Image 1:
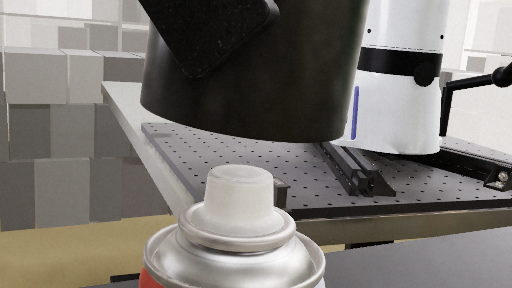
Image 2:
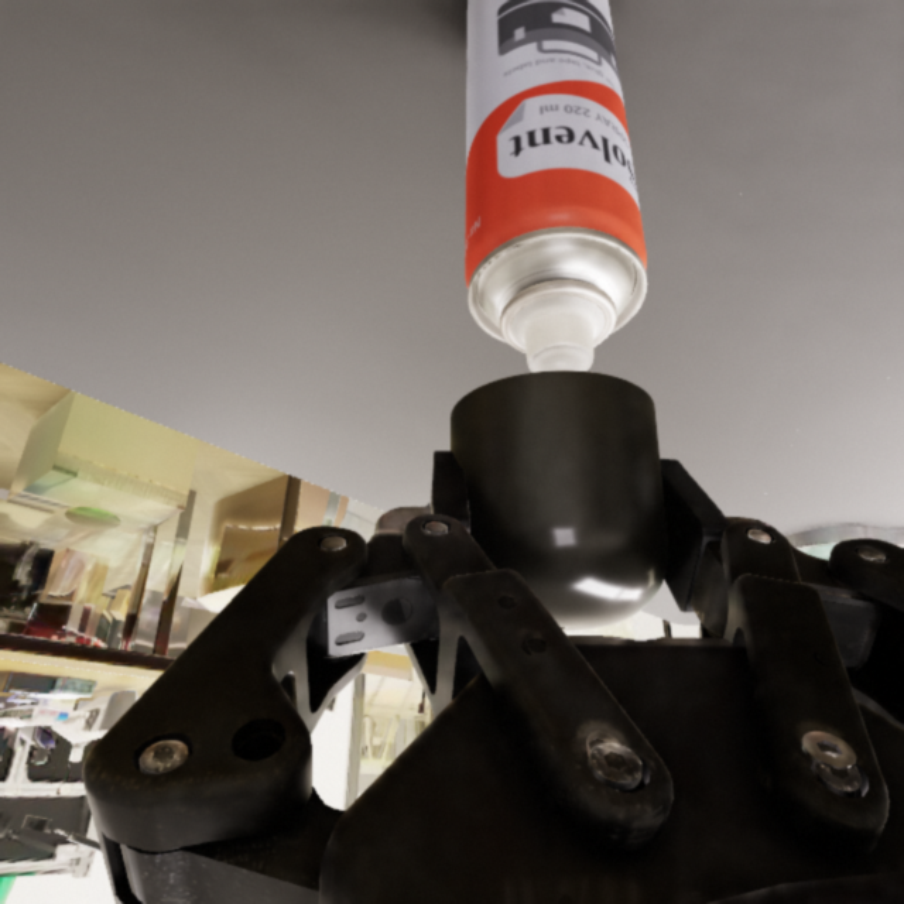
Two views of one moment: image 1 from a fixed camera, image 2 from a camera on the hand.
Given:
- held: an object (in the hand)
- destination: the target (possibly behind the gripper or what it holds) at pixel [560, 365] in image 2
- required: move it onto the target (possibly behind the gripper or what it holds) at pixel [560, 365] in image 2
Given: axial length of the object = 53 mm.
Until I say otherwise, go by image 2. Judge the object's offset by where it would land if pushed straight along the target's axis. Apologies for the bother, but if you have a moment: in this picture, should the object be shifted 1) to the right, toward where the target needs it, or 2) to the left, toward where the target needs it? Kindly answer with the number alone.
1

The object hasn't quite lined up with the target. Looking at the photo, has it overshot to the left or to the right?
It has overshot to the left.

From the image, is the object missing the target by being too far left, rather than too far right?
Yes

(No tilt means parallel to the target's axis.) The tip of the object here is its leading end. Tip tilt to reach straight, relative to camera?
5° away from the camera.

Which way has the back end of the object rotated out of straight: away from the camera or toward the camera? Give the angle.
Away from the camera, 5°

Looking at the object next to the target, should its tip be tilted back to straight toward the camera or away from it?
Its tip should be tilted back away from the camera.
